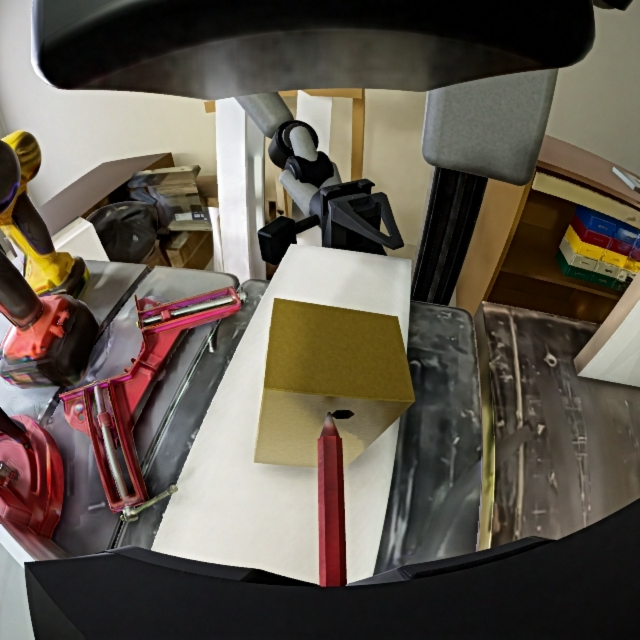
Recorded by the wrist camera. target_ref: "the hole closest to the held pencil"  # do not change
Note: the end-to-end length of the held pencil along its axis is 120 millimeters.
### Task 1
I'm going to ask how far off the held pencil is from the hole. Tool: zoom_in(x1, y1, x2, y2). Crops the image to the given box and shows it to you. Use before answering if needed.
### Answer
zoom_in(240, 360, 380, 500)
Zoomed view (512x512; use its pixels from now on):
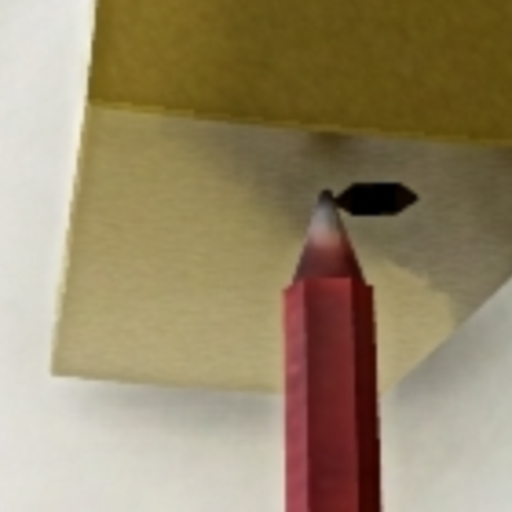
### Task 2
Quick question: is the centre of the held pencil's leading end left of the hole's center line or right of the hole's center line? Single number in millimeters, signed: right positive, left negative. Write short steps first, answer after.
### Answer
Leading end at (325, 188), hole at (375, 199)
Gap along the axis ≈ 1.5 mm
Pushed straight in, it lands at (325, 174)
Its miss has a component of 49.2 px left
Scale that way ≈ 10.13 px/mm
Offset = 49.2 / 10.13 = 4.9 mm
Answer: -4.9
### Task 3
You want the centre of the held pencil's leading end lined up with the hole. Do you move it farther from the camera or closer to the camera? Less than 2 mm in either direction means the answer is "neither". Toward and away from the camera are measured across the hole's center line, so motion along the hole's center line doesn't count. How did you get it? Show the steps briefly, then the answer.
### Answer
Leading end at (325, 188), hole at (375, 199)
Gap along the axis ≈ 1.5 mm
Pushed straight in, it lands at (325, 174)
Its miss has a component of 26.9 px closer to the camera
Scale that way ≈ 4.25 px/mm
Offset = 26.9 / 4.25 = 6.3 mm
Answer: farther
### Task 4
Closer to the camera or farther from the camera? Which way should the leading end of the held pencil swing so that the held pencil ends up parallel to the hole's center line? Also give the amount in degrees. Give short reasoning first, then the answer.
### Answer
If it were straight, the held pencil would be seen about 65° from end-on
It's seen about 70° from end-on
Its tail end leans 70 - 65 = 5° farther from the camera, so its leading end points closer to the camera
Answer: farther, 5 degrees
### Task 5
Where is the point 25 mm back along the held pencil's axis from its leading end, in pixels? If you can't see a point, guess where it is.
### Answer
(332, 446)
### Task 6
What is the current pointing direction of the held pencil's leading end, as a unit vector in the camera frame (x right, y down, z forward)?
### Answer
[-0.01, -0.81, 0.59]
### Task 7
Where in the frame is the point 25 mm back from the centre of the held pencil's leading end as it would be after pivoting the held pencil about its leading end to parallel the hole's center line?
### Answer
(331, 441)
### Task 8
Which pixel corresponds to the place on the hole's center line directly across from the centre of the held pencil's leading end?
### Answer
(376, 212)
